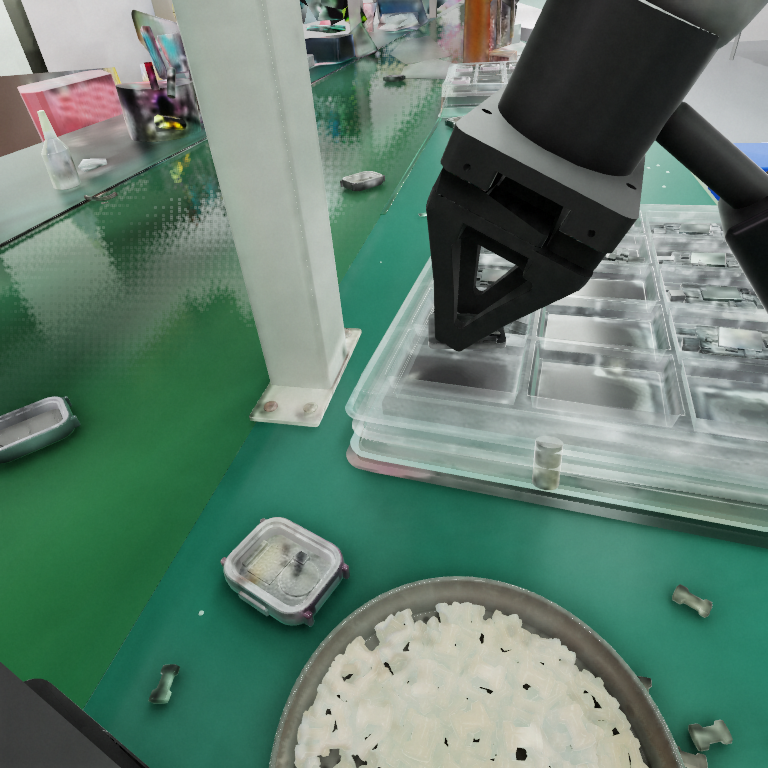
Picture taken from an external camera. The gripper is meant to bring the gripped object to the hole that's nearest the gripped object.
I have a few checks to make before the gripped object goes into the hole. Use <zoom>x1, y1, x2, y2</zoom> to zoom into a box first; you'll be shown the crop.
<zoom>330, 220, 600, 490</zoom>
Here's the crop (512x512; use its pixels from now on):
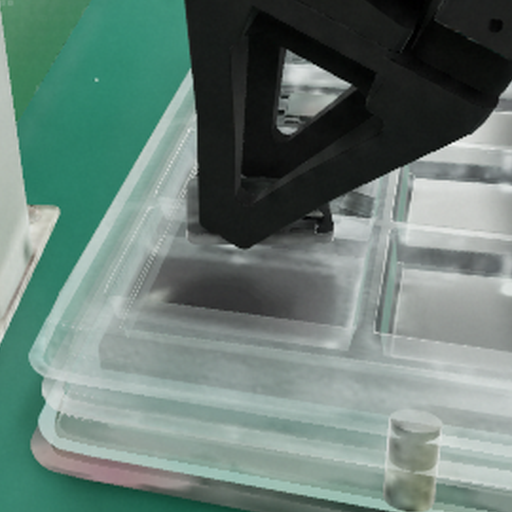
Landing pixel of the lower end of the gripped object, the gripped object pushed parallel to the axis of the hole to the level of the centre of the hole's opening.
(256, 243)
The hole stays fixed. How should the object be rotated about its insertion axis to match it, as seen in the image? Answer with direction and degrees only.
clockwise 14 degrees
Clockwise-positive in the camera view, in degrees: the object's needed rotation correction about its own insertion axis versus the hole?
14°
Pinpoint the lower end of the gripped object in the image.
(257, 214)
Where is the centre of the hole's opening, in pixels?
(244, 261)
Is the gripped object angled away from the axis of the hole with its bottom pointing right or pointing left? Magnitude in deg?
left, 1 deg
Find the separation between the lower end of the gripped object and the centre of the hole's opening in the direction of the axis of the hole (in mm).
9.5 mm
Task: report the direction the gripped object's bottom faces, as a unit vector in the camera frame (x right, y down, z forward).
[0.05, 0.79, 0.61]
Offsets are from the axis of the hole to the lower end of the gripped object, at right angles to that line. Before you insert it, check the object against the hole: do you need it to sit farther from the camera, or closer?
Closer
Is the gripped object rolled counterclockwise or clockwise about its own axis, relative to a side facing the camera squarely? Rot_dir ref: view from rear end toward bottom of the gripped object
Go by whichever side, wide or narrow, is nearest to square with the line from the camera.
counterclockwise
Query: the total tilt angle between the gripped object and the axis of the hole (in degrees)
1 deg
